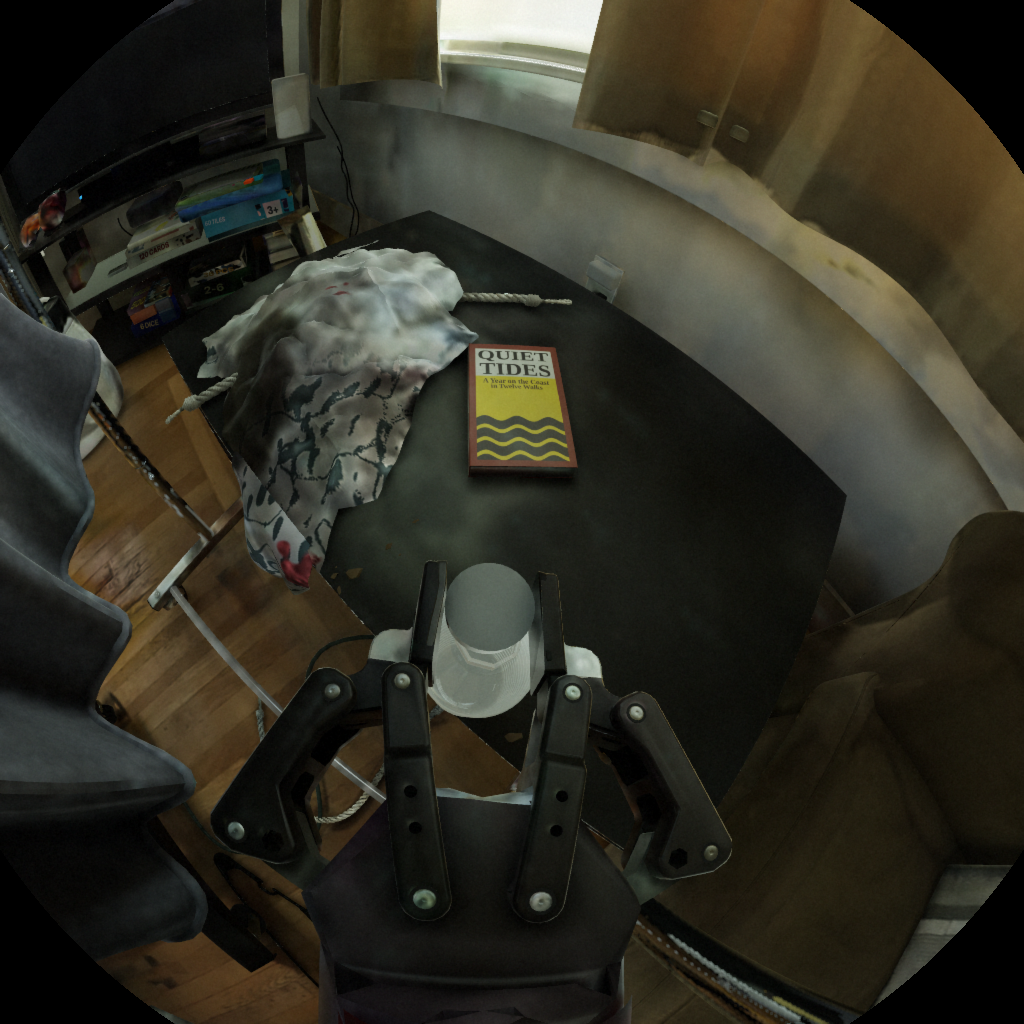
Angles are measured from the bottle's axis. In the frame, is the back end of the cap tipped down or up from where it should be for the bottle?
down
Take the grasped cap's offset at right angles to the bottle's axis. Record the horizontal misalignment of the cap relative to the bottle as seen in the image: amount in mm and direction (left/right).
1 mm left
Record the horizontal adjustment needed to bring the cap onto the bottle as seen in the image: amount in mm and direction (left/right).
1 mm right
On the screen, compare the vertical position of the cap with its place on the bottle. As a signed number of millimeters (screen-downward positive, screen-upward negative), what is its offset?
-7 mm
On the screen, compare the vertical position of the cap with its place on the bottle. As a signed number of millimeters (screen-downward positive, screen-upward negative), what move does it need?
+7 mm
